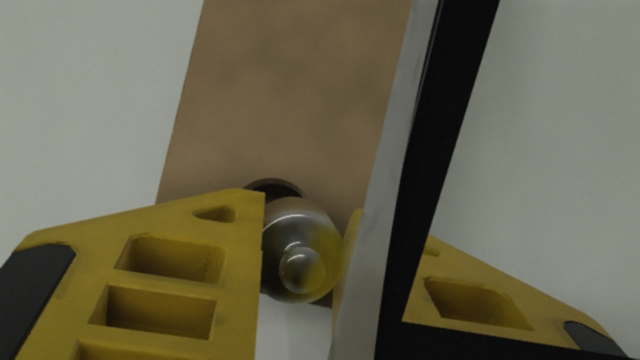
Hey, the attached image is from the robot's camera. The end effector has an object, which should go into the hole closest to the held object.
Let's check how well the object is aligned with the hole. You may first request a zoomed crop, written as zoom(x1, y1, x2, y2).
zoom(200, 120, 440, 360)
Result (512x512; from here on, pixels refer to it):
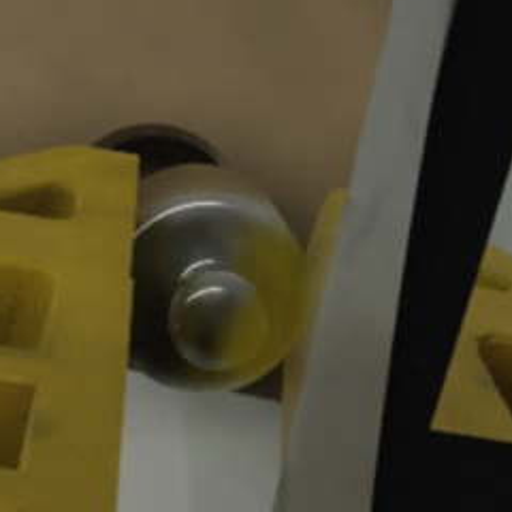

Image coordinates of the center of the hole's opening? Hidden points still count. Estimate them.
(151, 217)

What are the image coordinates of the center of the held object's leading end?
(193, 254)

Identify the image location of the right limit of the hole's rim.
(246, 217)

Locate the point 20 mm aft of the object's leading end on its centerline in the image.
(218, 322)

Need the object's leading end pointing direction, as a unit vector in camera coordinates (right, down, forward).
[-0.12, -0.15, 0.98]

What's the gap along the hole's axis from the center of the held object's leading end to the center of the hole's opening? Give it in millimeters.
Hard to tell from nearly end-on: roughly 0 to 12 mm. A side view would settle it.

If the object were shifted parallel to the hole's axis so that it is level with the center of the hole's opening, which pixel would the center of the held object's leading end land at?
(192, 254)

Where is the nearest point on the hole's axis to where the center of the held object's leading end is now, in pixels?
(150, 215)

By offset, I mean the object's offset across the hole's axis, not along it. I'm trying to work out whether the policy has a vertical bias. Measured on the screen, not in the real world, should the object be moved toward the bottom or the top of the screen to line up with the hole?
Top

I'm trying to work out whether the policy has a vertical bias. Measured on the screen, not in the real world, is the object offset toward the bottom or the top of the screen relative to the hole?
Bottom

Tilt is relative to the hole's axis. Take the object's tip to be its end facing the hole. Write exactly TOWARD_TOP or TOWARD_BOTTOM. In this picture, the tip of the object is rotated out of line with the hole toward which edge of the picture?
TOWARD_TOP

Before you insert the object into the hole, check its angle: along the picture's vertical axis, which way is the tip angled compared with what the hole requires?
Up

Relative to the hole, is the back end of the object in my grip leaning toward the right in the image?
Yes

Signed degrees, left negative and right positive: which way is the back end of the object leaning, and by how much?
+4.6°
